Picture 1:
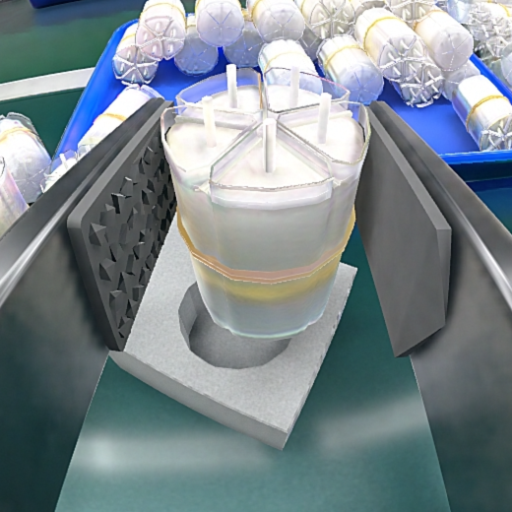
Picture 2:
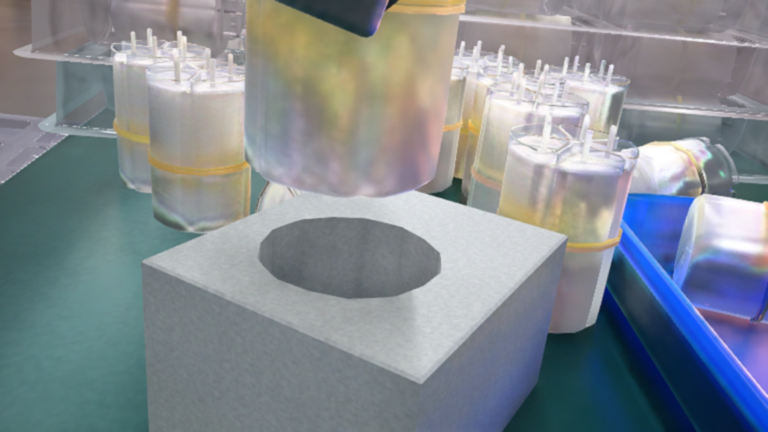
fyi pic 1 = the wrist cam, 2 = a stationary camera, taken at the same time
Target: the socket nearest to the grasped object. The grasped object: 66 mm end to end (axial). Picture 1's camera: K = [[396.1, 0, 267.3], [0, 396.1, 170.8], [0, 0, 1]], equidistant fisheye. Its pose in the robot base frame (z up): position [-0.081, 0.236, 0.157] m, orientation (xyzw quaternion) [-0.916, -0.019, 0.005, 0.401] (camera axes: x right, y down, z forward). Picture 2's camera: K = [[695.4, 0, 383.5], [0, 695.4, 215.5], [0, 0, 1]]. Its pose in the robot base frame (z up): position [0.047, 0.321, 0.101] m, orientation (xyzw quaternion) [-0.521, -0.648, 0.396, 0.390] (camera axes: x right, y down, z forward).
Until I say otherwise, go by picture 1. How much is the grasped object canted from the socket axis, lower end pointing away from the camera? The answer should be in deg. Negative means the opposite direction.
-1
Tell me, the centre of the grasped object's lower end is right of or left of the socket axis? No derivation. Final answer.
right
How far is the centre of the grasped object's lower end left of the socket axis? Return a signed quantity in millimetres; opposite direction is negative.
-9.4
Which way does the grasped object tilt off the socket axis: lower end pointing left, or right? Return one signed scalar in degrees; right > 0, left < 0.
0
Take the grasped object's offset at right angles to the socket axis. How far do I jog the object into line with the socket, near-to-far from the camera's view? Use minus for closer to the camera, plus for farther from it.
+2.9 mm
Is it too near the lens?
Yes
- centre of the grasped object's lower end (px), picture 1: [265, 285]
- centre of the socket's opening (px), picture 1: [237, 313]
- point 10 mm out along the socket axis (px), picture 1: [235, 300]
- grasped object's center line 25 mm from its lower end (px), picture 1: [265, 232]
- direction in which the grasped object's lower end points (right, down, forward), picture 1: [0.00, 0.74, 0.67]
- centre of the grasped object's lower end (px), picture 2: [341, 166]
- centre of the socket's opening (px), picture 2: [350, 252]
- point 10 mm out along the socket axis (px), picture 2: [353, 212]
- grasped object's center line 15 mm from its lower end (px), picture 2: [347, 93]
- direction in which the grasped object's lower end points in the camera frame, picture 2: [-0.10, 0.92, 0.38]
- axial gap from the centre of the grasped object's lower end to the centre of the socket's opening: 23.4 mm
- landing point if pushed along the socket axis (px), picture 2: [333, 270]
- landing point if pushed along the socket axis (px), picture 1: [265, 319]
